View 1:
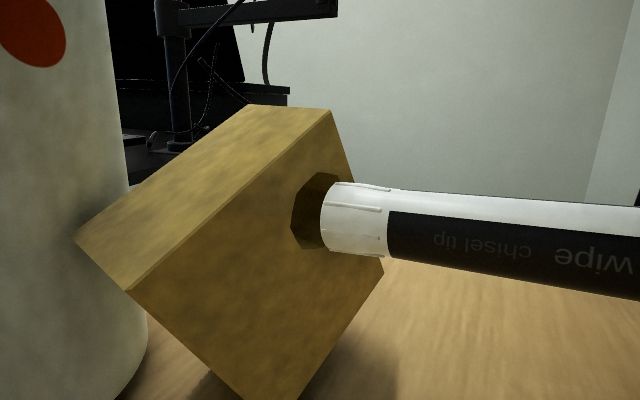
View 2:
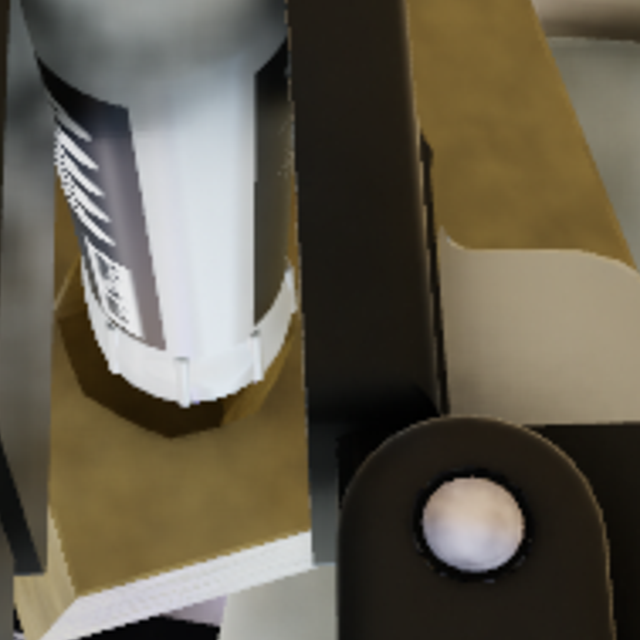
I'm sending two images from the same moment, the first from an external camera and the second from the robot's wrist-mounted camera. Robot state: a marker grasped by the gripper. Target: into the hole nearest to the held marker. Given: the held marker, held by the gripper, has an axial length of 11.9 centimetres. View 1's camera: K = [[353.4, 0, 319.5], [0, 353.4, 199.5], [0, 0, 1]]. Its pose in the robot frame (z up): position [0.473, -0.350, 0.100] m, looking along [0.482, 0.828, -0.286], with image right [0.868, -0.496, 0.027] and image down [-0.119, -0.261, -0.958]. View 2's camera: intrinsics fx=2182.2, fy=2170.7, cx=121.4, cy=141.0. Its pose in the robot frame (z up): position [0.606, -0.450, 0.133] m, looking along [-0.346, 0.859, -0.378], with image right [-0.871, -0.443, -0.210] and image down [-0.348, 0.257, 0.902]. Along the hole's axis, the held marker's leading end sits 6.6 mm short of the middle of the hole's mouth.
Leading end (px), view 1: (337, 215)
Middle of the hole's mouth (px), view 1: (320, 211)
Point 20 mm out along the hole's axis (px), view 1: (378, 229)
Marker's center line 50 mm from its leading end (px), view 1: (551, 243)
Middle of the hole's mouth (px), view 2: (175, 318)
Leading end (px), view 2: (190, 304)
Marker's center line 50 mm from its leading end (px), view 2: (174, 138)
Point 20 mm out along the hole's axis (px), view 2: (216, 257)
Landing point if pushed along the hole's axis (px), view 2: (178, 323)
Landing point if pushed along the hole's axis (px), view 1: (319, 210)
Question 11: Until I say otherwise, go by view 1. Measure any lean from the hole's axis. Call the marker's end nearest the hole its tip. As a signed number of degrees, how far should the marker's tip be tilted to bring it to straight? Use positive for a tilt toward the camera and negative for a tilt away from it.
-8.4°
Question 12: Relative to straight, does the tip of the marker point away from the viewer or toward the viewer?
toward
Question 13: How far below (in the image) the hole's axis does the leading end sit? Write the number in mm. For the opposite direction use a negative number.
-0.2
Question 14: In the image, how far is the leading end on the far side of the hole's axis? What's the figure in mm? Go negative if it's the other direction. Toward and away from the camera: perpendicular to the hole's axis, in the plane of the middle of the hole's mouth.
-0.5
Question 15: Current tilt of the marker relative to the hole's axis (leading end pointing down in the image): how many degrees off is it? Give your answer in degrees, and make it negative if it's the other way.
9.1
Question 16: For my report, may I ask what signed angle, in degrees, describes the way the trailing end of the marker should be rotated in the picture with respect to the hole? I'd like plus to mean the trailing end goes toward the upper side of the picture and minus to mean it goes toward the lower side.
-9.1°
